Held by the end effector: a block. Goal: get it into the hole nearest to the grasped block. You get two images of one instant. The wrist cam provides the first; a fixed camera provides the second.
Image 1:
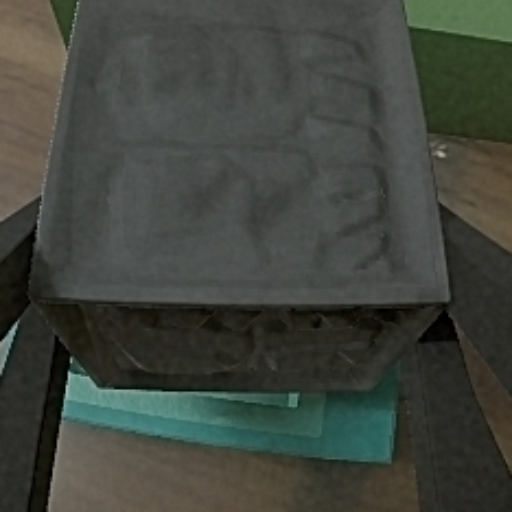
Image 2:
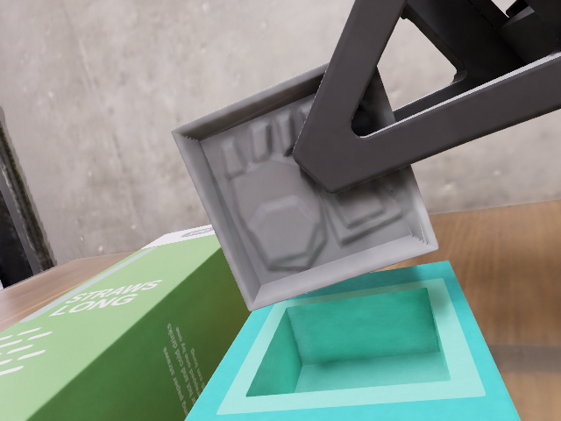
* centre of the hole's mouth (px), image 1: [198, 282]
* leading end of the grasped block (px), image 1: [235, 266]
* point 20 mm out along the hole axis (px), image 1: [195, 260]
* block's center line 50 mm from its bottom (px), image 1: [241, 135]
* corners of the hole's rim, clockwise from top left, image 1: [111, 166], [320, 193], [296, 407], [69, 372]
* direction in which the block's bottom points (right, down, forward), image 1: [-0.01, 0.54, 0.84]
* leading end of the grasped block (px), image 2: [337, 251]
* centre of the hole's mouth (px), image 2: [348, 334]
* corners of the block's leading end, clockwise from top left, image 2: [272, 253], [402, 207], [440, 250], [249, 313]
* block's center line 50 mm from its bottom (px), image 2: [281, 106]
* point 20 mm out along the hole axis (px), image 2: [334, 277]
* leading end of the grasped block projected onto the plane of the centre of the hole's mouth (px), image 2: [354, 320]
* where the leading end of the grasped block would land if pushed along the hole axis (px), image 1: [233, 293]
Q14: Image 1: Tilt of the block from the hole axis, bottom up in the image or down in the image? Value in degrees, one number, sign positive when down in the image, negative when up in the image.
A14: 7.1
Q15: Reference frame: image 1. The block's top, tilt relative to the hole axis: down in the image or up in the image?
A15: up
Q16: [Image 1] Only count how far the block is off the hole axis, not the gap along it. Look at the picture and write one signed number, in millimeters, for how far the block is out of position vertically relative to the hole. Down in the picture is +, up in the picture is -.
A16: +2.7 mm
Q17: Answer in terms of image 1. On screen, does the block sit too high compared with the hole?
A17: No
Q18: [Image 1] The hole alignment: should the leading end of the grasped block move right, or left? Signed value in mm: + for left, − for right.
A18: 8.5
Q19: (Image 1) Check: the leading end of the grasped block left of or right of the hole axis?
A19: right
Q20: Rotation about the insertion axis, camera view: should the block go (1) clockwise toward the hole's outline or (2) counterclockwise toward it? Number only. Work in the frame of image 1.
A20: 1
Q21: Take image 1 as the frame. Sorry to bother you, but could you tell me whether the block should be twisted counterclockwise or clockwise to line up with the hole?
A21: Clockwise
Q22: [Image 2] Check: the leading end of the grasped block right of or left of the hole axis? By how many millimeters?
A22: right, 3.1 mm
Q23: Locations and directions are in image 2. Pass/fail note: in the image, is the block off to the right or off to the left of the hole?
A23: Off to the right
